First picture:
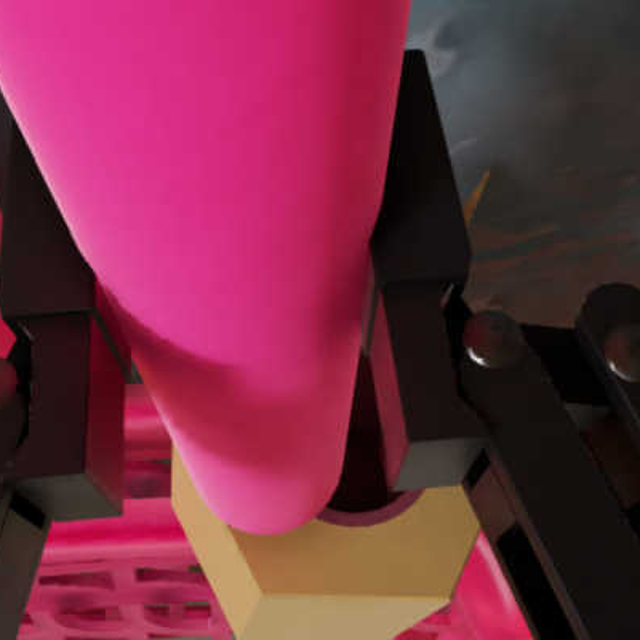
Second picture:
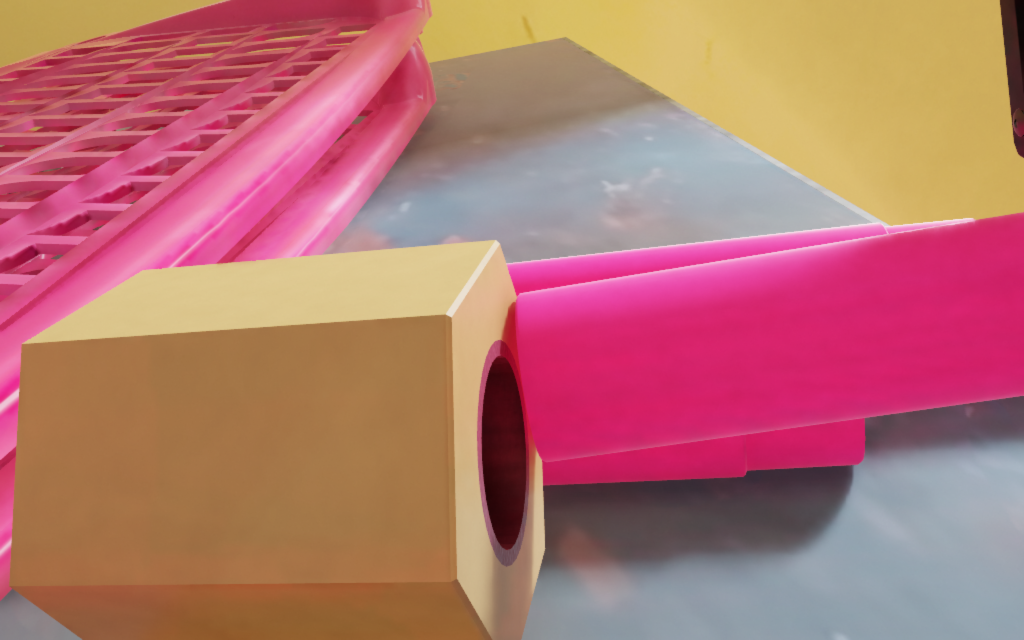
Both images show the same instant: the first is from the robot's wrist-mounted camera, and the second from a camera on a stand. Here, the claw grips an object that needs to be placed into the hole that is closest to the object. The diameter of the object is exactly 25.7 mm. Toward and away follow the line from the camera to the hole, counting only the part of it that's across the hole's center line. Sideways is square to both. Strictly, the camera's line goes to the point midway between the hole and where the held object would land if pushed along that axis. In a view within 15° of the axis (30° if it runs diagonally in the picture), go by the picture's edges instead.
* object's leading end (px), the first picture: (266, 453)
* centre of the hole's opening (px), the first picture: (349, 431)
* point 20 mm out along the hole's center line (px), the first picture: (369, 393)
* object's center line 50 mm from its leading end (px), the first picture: (252, 360)
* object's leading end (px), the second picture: (531, 377)
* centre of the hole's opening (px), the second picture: (505, 451)
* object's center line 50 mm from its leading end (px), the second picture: (869, 326)
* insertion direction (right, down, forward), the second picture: [-0.97, 0.07, 0.22]
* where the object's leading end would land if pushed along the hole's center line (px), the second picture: (519, 378)
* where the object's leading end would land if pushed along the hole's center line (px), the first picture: (265, 456)
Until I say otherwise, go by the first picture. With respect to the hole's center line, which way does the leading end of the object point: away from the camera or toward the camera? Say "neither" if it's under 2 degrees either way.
away
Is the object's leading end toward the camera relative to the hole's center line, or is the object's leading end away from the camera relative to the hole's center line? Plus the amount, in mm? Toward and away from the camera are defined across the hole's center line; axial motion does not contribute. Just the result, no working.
toward, 10.1 mm
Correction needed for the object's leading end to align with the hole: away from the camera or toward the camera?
away
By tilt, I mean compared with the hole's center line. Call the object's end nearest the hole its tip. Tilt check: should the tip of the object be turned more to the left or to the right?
left
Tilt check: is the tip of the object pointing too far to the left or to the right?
right
